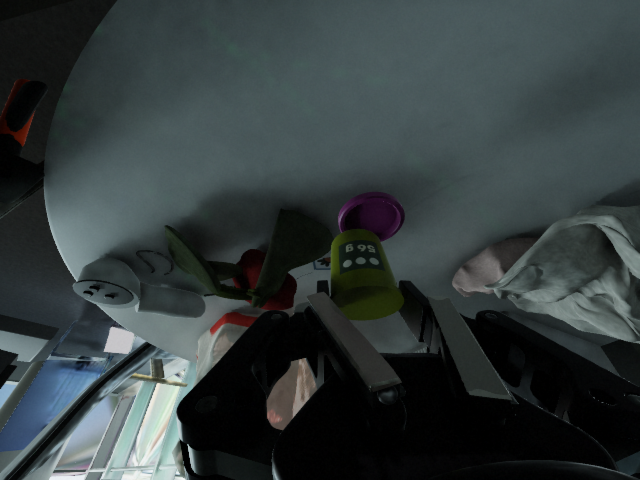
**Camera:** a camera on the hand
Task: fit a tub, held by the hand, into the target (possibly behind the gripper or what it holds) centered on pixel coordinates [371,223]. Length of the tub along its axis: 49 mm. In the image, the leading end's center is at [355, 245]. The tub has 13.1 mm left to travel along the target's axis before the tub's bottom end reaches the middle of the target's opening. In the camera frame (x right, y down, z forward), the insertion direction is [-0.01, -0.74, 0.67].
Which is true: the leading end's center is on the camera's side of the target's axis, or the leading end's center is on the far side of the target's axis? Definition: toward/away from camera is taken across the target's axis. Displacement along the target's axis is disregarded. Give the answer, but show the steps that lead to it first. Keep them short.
Leading end at [355, 245], target at [371, 223]
Gap along the axis ≈ 13.1 mm
Pushed straight in, it lands at [353, 232]
Its miss has a component of 6.3 px away from the camera
Scale that way ≈ 0.89 px/mm
Offset = 6.3 / 0.89 = 7.1 mm
=> Far side
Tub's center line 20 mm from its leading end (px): [358, 266]
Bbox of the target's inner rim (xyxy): [343, 201, 399, 241]
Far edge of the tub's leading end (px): [358, 259]
